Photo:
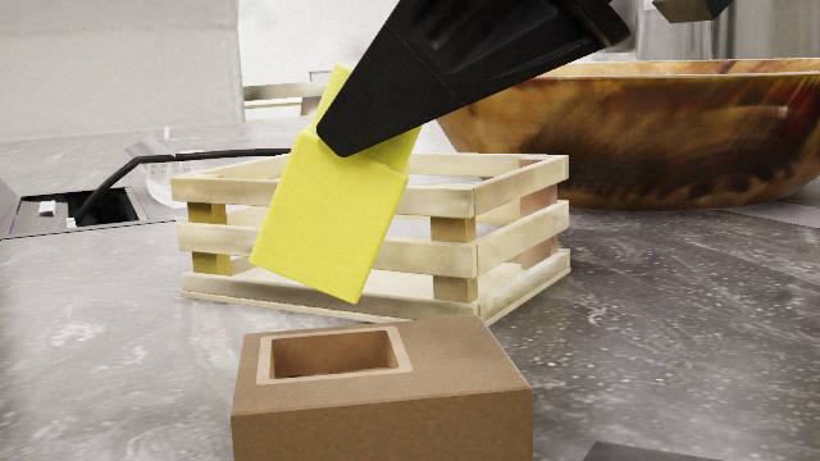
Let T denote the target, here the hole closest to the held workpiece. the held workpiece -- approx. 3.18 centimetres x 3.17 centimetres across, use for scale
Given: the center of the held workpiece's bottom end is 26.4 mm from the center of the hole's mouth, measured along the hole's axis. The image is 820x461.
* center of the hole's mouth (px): (332, 352)
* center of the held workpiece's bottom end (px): (308, 269)
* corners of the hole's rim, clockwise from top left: (271, 339), (386, 329), (399, 368), (268, 379)
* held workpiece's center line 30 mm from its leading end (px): (347, 173)
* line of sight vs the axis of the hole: 71°
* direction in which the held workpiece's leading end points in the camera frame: [-0.38, 0.90, 0.19]
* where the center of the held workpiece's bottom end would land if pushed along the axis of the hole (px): (314, 356)
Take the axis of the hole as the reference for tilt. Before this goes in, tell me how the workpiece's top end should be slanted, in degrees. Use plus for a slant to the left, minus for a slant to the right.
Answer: +25°
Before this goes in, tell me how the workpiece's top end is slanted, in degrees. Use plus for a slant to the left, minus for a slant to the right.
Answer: -25°
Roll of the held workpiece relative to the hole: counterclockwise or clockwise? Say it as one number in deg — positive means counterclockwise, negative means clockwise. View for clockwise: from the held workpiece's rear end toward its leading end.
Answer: -7
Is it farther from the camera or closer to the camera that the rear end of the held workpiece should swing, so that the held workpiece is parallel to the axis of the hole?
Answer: farther
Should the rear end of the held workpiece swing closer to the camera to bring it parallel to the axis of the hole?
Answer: no
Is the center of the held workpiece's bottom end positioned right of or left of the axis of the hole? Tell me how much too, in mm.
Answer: left, 5.1 mm
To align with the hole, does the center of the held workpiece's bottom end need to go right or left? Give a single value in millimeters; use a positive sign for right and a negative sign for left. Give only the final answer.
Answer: 5.1
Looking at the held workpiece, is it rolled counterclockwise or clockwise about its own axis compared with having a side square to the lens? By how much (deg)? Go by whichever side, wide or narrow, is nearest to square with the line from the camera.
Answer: clockwise, 1°
